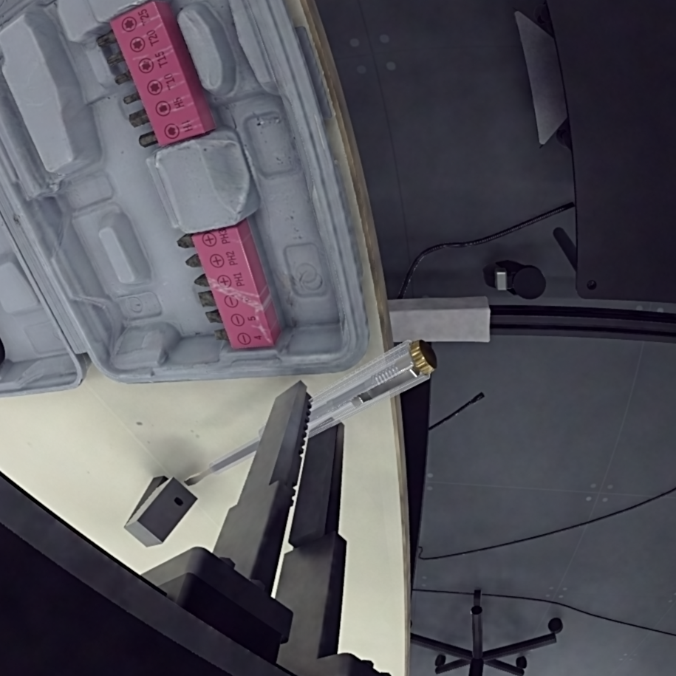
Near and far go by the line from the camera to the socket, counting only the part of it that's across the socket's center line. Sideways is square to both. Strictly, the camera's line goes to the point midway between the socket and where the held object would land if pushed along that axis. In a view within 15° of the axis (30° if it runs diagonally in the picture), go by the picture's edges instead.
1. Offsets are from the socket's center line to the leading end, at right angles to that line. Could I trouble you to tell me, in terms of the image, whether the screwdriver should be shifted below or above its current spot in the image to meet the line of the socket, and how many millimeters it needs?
Below, 5.9 mm

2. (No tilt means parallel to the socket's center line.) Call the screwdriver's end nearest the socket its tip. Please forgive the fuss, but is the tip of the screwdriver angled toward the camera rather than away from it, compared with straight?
Yes

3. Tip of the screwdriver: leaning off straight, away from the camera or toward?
Toward

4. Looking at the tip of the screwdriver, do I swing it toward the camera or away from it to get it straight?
Away
